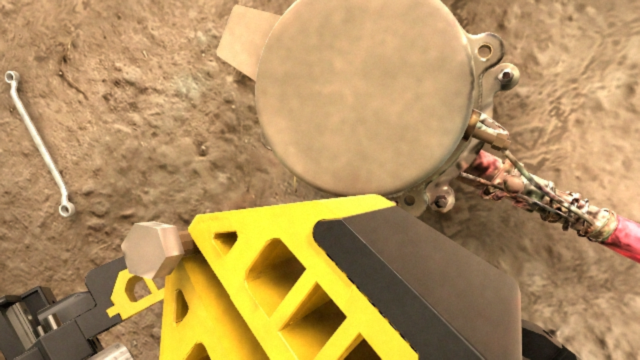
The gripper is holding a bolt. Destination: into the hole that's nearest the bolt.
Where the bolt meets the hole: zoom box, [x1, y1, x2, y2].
[350, 140, 450, 240]
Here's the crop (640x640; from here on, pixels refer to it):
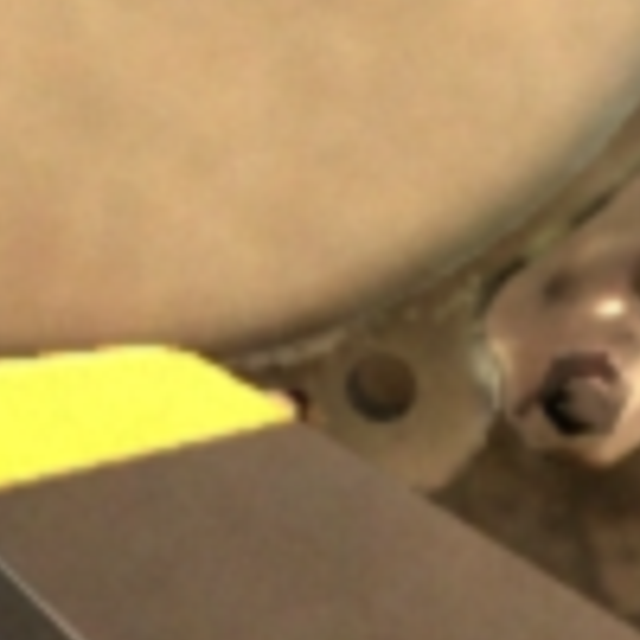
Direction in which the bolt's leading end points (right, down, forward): [0.40, 0.01, 0.92]
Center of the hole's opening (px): [381, 387]
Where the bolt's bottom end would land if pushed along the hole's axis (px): [298, 414]
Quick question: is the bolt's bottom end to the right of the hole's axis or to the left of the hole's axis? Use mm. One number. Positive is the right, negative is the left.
-6.9
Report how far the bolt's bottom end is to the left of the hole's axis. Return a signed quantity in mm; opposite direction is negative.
6.9
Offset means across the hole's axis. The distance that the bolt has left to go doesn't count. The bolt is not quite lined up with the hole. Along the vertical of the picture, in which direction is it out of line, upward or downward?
Downward
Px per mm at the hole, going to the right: 12.0
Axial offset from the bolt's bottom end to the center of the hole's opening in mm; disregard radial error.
Unclear when looking along the axis: roughly 0 to 27 mm. A side view would settle it.
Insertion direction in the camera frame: [0.27, -0.10, 0.96]
